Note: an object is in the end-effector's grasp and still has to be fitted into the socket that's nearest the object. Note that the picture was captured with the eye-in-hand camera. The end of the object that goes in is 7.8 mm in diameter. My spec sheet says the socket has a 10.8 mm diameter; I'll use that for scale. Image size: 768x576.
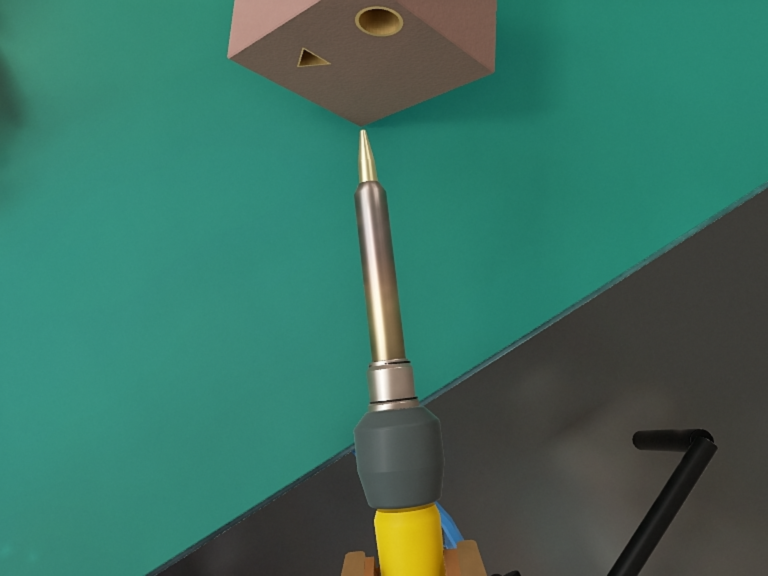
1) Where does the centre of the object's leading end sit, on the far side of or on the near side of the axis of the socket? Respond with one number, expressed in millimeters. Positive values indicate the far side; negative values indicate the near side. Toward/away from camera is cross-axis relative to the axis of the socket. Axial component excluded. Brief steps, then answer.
Leading end at (362, 129), socket at (379, 21)
Gap along the axis ≈ 34.7 mm
Pushed straight in, it lands at (372, 3)
Its miss has a component of 17.6 px to the near side
Scale that way ≈ 2.43 px/mm
Offset = 17.6 / 2.43 = 7.2 mm
So: -7.2
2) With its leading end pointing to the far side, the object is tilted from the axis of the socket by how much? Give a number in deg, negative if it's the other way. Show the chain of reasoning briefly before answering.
If it were straight, the object would be seen about 64° from end-on
It's seen about 68° from end-on
Its back end leans 68 - 64 = 4° to the far side, so its leading end points to the near side
So: -4
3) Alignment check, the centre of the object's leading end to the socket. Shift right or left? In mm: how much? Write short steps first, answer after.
Leading end at (362, 129), socket at (379, 21)
Gap along the axis ≈ 34.7 mm
Pushed straight in, it lands at (372, 3)
Its miss has a component of 8.0 px left
Scale that way ≈ 3.87 px/mm
Offset = 8.0 / 3.87 = 2.1 mm
So: 2.1 mm right
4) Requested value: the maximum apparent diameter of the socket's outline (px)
41
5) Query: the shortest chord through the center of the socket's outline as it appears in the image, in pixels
25
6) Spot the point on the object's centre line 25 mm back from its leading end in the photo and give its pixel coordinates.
(374, 229)
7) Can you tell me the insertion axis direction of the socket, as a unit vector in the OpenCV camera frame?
[0.06, -0.97, 0.22]
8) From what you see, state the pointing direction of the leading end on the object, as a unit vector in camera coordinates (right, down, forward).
[-0.11, -0.98, 0.15]
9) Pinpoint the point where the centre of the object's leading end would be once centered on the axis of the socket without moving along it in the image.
(370, 143)
